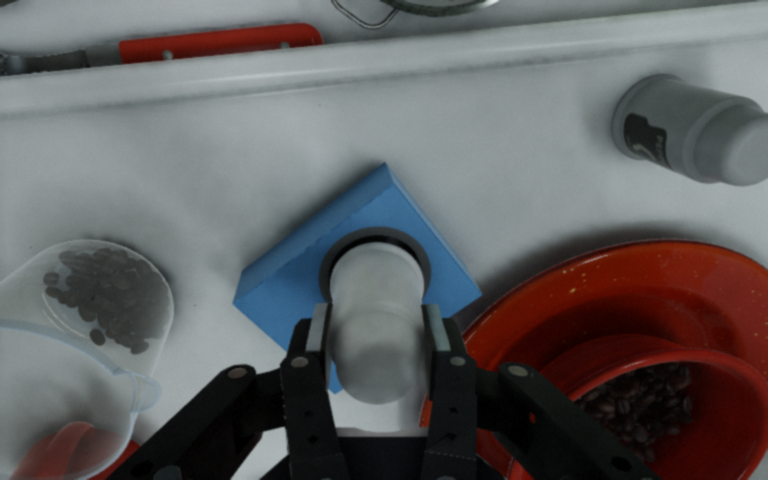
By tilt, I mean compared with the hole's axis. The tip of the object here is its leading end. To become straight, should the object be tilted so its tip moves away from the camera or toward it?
It should be tilted so its tip moves toward the camera.
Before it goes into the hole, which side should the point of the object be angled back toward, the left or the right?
It should be angled back toward the left.
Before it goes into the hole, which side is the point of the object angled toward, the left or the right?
It's angled toward the right.
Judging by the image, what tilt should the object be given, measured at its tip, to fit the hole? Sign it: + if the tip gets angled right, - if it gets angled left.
-5°
